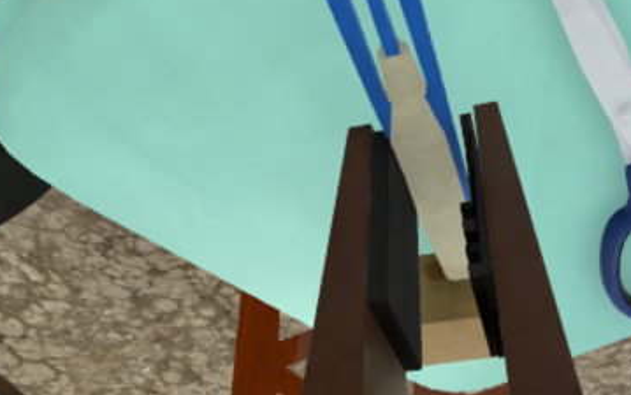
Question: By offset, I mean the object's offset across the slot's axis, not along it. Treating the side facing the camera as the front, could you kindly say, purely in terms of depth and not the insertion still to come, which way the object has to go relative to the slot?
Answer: Toward the back

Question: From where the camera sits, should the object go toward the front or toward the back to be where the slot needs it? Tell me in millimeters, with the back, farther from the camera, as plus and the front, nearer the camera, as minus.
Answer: +3 mm

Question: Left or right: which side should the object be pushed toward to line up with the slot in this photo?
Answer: left

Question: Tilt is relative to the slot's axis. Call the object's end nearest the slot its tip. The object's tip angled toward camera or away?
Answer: away

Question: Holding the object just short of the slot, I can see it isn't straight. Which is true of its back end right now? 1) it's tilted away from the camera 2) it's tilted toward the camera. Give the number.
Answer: 2

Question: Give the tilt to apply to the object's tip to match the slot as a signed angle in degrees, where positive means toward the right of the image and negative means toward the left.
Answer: -5°

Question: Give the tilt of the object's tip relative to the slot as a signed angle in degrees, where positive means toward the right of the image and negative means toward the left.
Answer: +5°
